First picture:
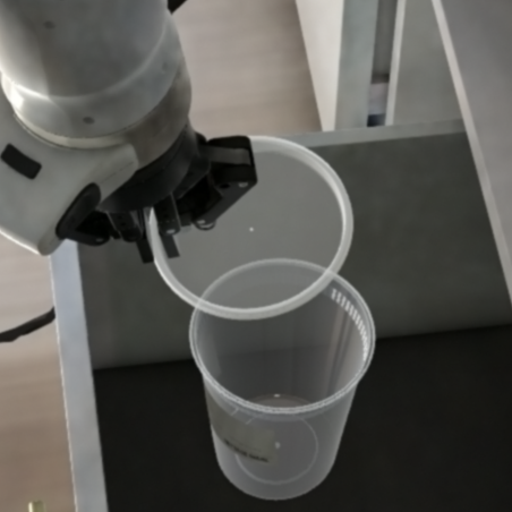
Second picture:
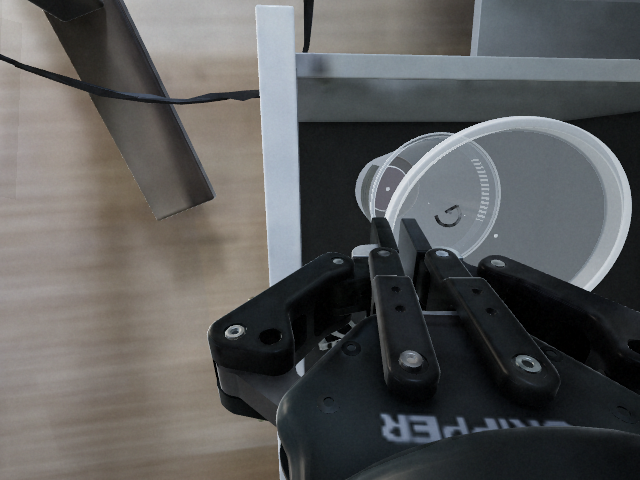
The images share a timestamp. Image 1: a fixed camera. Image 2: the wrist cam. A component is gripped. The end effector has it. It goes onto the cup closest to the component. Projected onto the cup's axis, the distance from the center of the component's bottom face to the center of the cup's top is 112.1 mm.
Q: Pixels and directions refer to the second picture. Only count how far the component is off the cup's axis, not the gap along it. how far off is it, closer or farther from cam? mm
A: closer, 20 mm

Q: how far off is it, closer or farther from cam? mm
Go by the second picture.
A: closer, 20 mm

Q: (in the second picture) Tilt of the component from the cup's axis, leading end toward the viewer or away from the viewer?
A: Away

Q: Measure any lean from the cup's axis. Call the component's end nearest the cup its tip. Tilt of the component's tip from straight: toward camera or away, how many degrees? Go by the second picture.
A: Away, 5°

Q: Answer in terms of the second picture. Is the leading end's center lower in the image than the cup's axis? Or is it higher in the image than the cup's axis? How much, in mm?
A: Lower, 8 mm

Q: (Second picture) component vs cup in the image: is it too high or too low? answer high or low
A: low

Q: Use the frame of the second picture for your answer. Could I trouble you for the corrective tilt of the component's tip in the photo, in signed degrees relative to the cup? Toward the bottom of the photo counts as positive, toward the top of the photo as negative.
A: +12°
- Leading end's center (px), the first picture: (251, 229)
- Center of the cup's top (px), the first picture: (282, 333)
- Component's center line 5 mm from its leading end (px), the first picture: (250, 225)
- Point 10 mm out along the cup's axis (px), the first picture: (282, 324)
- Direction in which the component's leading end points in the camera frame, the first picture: [0.08, 0.42, 0.91]
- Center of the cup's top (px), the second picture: (437, 203)
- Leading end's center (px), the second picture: (495, 234)
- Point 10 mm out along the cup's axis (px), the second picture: (442, 205)
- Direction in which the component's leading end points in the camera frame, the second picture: [0.03, -0.40, 0.92]
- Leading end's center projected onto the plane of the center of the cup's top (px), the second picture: (412, 205)
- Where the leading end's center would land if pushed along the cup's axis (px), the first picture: (248, 338)

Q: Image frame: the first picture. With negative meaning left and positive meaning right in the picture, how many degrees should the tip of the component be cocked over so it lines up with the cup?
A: -7°

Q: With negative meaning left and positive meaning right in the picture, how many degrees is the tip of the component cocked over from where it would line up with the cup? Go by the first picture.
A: 7°
